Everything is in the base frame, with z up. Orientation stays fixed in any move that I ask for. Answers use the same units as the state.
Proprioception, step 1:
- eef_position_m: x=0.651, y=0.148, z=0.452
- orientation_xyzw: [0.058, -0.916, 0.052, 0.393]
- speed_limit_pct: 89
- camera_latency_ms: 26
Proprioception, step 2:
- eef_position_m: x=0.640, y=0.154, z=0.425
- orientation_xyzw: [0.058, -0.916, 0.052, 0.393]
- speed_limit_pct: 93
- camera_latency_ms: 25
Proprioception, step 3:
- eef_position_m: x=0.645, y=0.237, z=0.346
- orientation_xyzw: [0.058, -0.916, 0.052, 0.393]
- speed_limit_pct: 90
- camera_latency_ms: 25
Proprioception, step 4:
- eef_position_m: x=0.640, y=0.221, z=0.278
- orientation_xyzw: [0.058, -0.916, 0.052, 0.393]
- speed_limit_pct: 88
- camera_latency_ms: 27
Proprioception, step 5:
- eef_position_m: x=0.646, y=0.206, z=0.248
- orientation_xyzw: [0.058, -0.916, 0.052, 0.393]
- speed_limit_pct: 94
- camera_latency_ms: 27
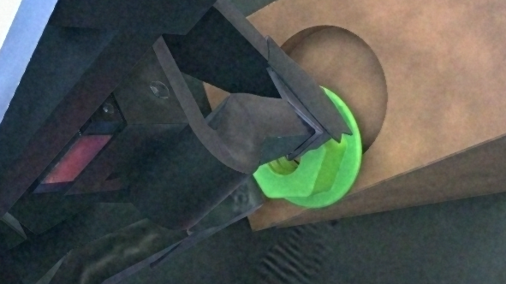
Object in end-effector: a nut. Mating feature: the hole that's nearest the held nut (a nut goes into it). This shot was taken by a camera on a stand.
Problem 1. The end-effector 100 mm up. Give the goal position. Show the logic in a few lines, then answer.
Now at x=0.646, y=0.206, z=0.248
Move by x=0.000, y=0.000, z=0.100
x: 0.646 + 0.000 = 0.646
y: 0.206 + 0.000 = 0.206
z: 0.248 + 0.100 = 0.348
=> x=0.646, y=0.206, z=0.348
